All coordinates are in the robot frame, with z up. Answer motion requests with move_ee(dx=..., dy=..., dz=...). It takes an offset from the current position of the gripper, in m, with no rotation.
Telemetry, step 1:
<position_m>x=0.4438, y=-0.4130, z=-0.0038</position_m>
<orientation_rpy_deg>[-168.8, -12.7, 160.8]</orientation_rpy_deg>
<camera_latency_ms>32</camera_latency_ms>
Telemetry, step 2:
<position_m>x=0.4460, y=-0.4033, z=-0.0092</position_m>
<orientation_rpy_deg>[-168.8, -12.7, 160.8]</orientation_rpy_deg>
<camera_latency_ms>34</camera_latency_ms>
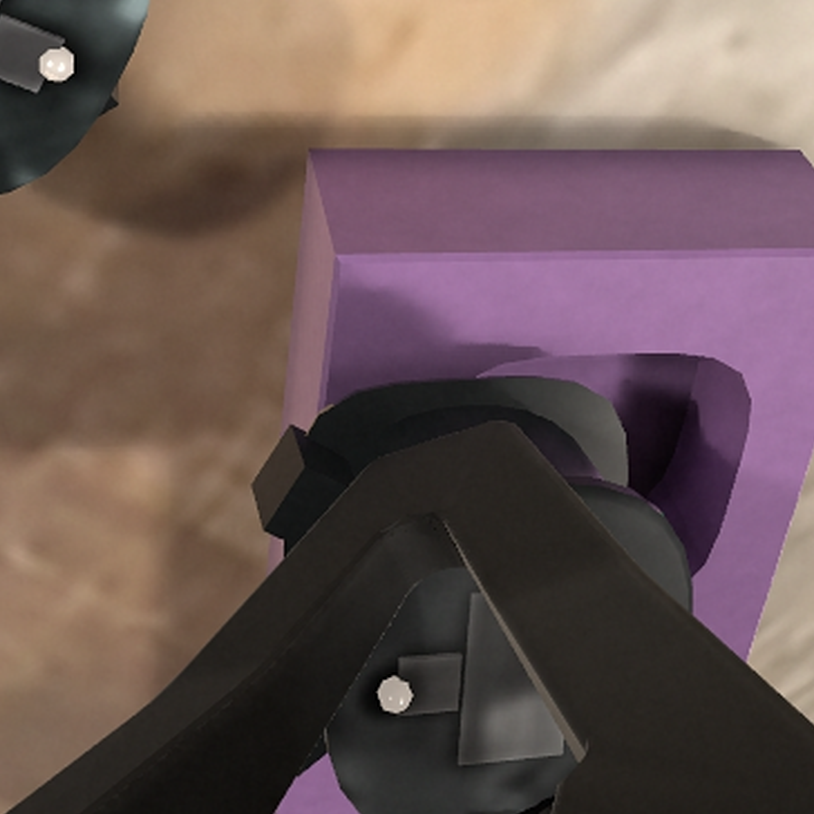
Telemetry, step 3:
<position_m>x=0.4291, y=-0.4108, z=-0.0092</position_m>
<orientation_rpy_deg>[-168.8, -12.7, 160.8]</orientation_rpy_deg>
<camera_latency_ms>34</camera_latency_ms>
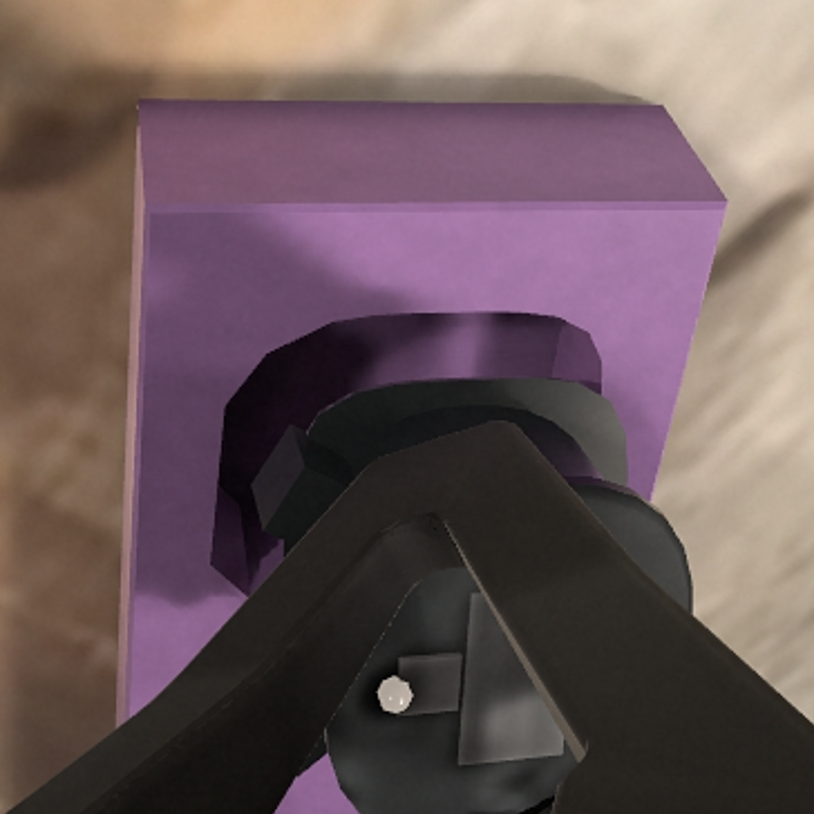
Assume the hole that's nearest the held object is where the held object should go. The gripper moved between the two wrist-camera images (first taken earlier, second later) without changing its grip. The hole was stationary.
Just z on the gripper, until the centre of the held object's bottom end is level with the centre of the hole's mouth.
move_ee(dx=0.0000, dy=0.0000, dz=-0.0079)
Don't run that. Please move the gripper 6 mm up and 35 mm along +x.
move_ee(dx=0.0350, dy=0.0000, dz=0.0060)
